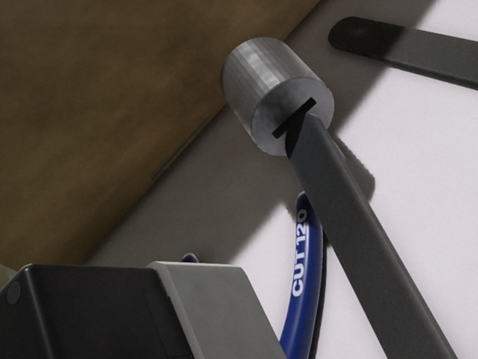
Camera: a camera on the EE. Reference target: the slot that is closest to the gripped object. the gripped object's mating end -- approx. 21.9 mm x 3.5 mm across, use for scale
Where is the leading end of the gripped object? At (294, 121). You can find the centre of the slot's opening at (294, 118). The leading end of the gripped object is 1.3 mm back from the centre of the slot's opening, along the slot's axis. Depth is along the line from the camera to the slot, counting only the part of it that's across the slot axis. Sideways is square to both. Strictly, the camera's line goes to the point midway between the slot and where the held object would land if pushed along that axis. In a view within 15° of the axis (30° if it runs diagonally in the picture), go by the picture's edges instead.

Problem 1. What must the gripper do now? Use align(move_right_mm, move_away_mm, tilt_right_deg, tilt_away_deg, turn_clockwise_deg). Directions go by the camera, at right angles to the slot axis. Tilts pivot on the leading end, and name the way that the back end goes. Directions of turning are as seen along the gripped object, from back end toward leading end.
align(0.6, -0.6, 9, -10, 23)

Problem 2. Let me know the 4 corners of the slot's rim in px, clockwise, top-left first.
(270, 133), (311, 96), (317, 102), (277, 139)

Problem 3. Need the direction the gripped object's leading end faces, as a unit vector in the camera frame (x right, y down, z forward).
[-0.41, -0.66, 0.63]

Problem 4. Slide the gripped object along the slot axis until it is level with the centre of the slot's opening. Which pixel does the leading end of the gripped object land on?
(293, 119)
